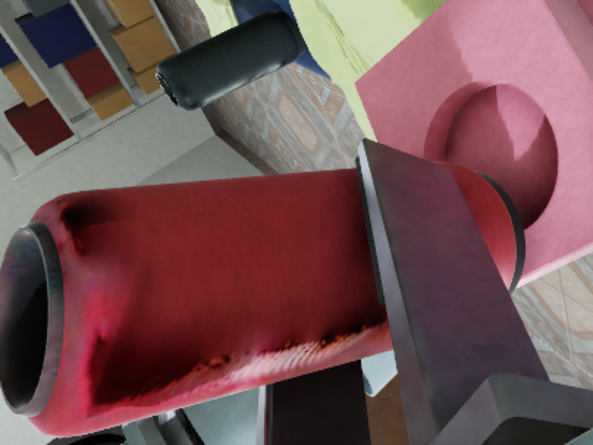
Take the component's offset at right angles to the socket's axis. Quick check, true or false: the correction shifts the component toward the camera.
True
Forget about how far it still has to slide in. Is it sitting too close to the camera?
No
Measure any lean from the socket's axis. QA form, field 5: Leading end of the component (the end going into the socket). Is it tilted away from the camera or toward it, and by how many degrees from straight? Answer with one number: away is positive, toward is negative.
-2°
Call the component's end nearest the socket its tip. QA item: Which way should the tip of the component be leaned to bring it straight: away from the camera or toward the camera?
The tip should be leaned 2° away from the camera.
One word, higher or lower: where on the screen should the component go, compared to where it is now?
higher
